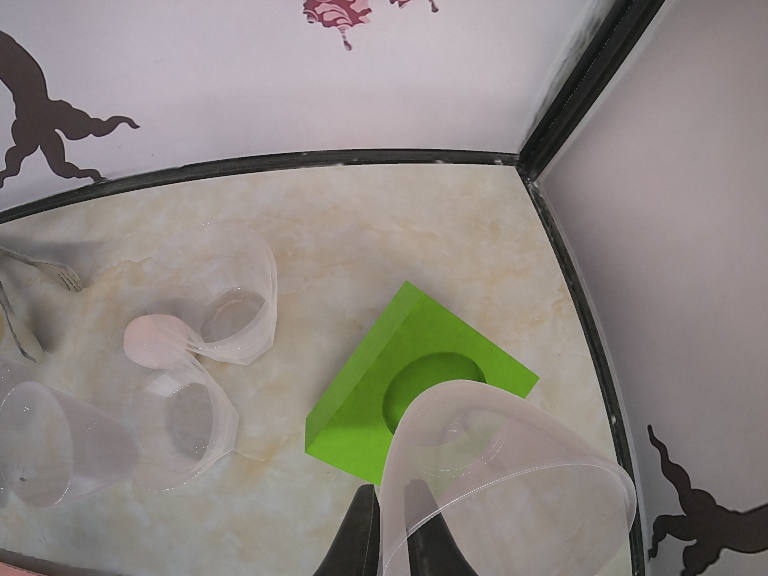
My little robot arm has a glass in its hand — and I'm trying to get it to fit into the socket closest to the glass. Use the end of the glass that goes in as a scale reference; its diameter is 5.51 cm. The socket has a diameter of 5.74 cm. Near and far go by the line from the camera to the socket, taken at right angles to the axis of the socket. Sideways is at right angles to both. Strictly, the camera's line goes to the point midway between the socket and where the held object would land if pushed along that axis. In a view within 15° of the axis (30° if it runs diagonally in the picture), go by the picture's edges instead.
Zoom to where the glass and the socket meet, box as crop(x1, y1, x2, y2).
crop(310, 240, 640, 570)
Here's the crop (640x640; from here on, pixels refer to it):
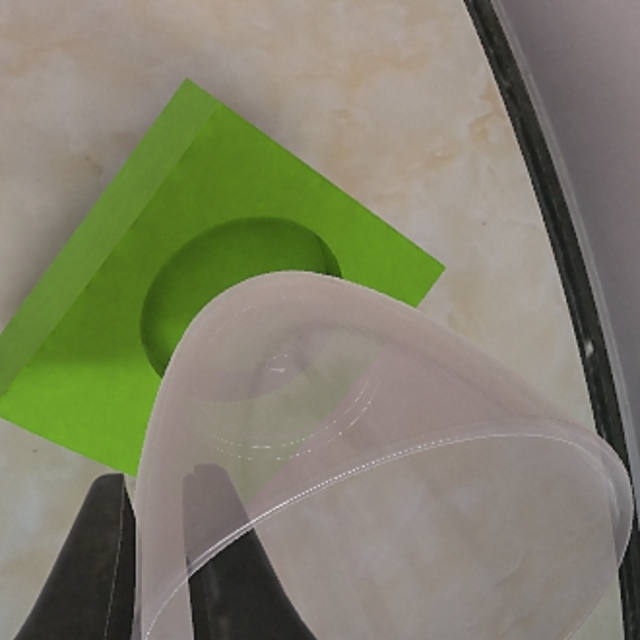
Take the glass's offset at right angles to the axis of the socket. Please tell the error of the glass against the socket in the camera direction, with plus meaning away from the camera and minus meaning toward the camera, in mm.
-4.7 mm
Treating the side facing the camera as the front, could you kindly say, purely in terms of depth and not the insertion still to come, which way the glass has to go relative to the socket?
Toward the back
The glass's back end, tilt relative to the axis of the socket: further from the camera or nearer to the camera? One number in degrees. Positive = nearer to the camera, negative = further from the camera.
+7
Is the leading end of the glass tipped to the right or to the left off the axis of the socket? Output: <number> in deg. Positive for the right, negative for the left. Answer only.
+5
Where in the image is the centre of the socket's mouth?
(246, 315)
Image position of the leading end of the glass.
(278, 365)
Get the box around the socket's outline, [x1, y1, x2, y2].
[141, 216, 343, 402]
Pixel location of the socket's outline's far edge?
(289, 382)
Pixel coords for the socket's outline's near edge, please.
(195, 236)
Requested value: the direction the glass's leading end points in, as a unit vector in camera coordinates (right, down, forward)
[-0.04, -0.12, 0.99]
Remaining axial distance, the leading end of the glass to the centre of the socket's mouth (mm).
31.0 mm
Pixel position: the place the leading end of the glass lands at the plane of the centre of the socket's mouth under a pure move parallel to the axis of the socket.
(238, 303)
